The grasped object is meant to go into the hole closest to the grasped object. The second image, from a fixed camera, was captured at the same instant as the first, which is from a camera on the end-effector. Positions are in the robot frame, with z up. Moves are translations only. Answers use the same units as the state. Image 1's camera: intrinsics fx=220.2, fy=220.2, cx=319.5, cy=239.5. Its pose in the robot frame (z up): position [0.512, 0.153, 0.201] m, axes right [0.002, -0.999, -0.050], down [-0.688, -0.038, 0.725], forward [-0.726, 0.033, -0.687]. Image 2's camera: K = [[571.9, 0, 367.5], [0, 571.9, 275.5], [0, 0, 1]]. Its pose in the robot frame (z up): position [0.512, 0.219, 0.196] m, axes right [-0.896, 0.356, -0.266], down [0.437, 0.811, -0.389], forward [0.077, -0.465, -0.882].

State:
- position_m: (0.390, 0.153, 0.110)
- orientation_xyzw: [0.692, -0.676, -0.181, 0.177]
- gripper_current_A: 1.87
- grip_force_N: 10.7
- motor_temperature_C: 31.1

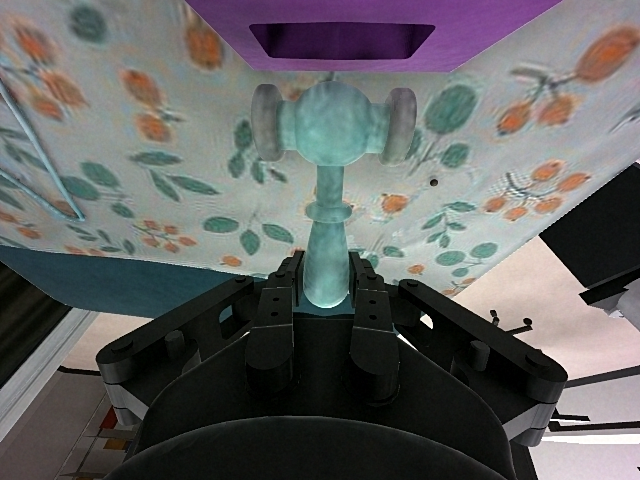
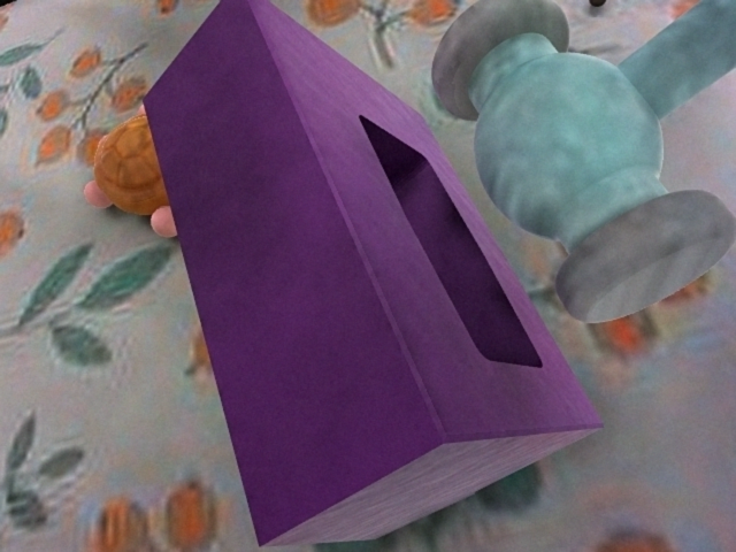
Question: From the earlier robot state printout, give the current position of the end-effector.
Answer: (0.390, 0.153, 0.110)
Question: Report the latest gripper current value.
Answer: 1.87 A
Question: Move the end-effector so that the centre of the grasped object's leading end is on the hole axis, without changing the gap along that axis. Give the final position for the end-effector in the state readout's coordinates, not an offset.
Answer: (0.388, 0.151, 0.106)
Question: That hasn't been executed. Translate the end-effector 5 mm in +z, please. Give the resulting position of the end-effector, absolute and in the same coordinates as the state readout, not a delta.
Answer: (0.390, 0.153, 0.115)
